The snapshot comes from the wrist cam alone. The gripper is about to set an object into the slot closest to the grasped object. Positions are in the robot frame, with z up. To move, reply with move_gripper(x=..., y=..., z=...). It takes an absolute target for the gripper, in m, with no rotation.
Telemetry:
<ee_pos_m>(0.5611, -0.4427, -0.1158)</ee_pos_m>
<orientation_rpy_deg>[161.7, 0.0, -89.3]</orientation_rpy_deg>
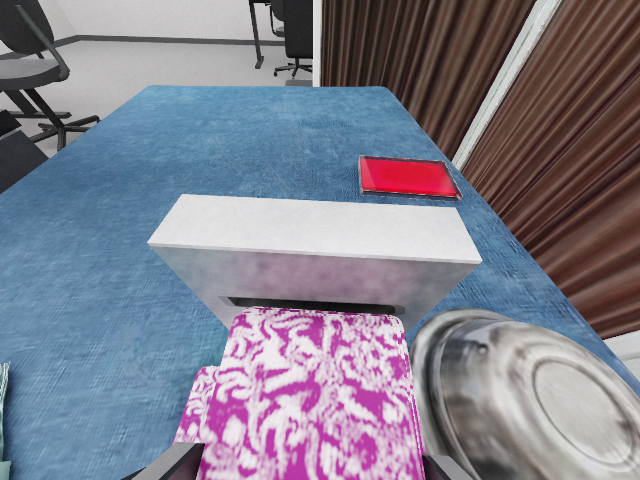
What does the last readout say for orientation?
[161.7, 0.0, -89.3]
